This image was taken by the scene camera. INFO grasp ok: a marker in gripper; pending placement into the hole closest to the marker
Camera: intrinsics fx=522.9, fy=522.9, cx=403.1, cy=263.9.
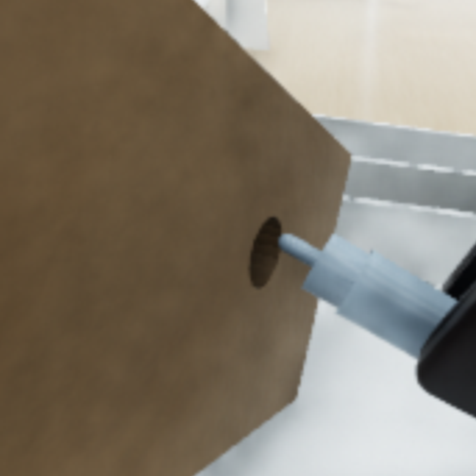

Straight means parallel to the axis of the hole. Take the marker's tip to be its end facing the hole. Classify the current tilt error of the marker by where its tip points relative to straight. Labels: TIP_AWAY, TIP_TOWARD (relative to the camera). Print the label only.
TIP_TOWARD

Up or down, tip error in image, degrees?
Up 17.4°

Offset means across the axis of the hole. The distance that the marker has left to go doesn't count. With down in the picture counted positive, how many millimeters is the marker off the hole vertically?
-3 mm
